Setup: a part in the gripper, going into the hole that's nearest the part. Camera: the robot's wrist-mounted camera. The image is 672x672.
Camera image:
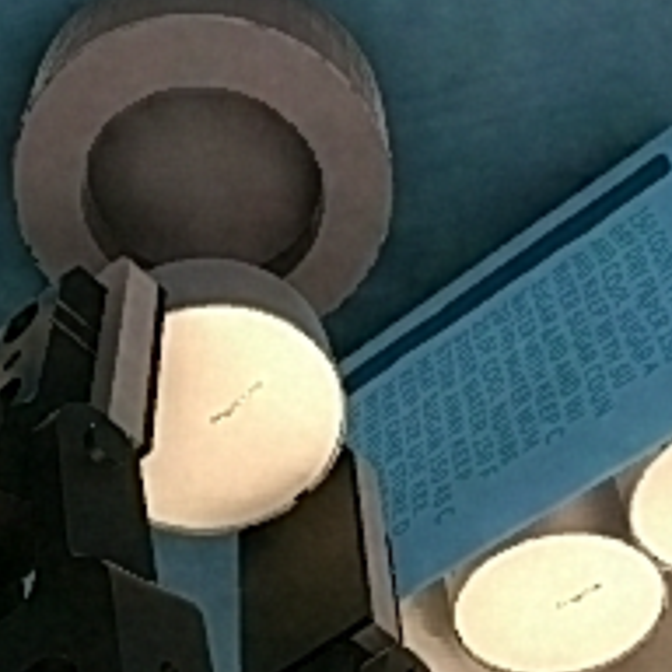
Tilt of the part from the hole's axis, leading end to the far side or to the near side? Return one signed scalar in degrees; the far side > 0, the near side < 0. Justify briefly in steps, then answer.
If it were straight, the part would be seen about 37° from end-on
It's seen about 30° from end-on
Its rear end leans 37 - 30 = 7° to the near side, so its leading end points to the far side
=> +7
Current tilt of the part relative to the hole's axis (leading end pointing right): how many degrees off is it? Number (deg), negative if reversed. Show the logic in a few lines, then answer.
Leading end at [204, 373]
10 mm back along its center line: [210, 407]
If it were straight, that would be at [201, 414]
The difference has a component of 8.5 px right
At about 7.0 px/mm, that's 8.5 / 7.0 = 1.2 mm
Its rear end leans asin(1.2 / 10) = 7° that way, so its leading end points left
=> -7
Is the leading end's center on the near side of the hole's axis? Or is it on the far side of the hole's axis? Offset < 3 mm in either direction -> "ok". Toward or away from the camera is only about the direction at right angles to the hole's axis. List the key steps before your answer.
Leading end at [204, 373], hole at [203, 200]
Gap along the axis ≈ 31.7 mm
Pushed straight in, it lands at [212, 261]
Its miss has a component of 59.2 px to the far side
Scale that way ≈ 5.25 px/mm
Offset = 59.2 / 5.25 = 11.3 mm
=> Far side
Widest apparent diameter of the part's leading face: 255 px
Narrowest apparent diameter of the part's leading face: 220 px
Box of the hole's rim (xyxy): [80, 86, 324, 302]
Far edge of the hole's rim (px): [195, 302]
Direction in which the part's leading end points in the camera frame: [-0.16, -0.52, 0.84]
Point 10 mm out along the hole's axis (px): [200, 232]
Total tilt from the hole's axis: 10 deg
